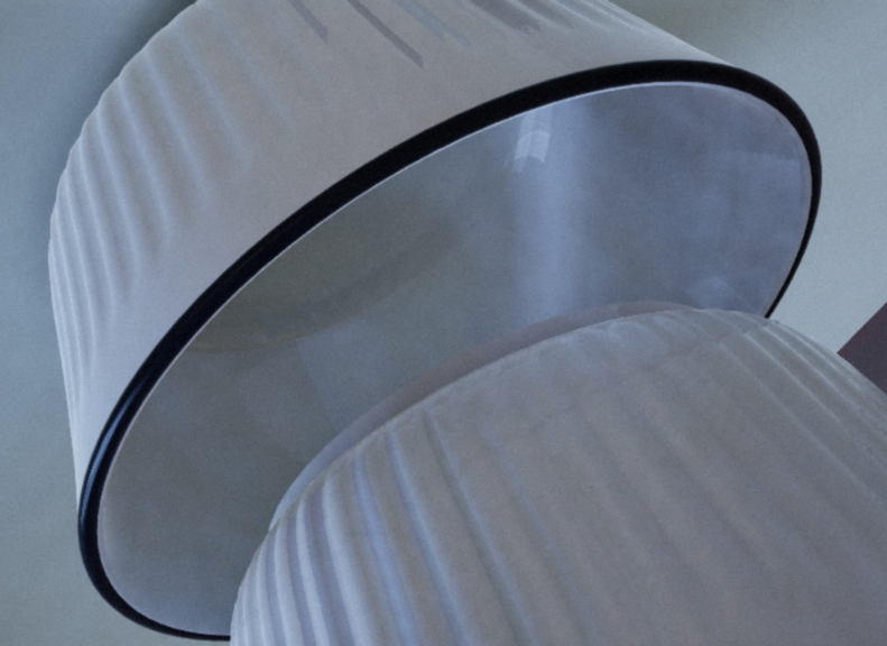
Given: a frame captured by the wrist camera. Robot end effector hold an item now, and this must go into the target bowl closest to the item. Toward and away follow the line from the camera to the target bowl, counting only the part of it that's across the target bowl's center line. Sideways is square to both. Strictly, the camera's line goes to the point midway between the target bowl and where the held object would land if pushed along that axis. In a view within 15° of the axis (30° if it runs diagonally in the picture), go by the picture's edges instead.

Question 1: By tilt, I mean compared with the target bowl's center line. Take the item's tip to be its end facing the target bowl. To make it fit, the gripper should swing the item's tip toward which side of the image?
Left
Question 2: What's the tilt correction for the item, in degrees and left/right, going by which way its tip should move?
5° left
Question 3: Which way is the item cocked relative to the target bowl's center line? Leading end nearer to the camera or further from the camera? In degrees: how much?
Nearer, 1°
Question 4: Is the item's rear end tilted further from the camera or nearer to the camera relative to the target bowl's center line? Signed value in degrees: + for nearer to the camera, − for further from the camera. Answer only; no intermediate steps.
-1
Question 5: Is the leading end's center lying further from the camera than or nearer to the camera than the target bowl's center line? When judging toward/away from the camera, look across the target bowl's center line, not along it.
Further
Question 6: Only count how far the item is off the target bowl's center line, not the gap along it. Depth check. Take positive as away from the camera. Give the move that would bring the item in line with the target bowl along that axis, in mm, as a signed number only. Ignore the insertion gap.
-10.4
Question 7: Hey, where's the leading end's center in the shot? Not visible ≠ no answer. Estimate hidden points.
(502, 462)
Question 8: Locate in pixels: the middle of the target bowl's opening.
(475, 401)
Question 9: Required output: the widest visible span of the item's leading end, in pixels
514 px
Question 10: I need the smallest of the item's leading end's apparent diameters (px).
203 px
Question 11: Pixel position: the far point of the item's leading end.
(550, 532)
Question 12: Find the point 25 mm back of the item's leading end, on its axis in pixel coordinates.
(584, 618)
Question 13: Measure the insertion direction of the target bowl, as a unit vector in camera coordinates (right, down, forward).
[-0.45, -0.72, 0.54]
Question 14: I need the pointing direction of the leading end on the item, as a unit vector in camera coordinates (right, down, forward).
[-0.37, -0.77, 0.52]
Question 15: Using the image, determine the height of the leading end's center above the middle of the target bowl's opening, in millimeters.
5.2 mm
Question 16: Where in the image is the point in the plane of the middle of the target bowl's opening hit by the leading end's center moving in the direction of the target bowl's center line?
(483, 434)
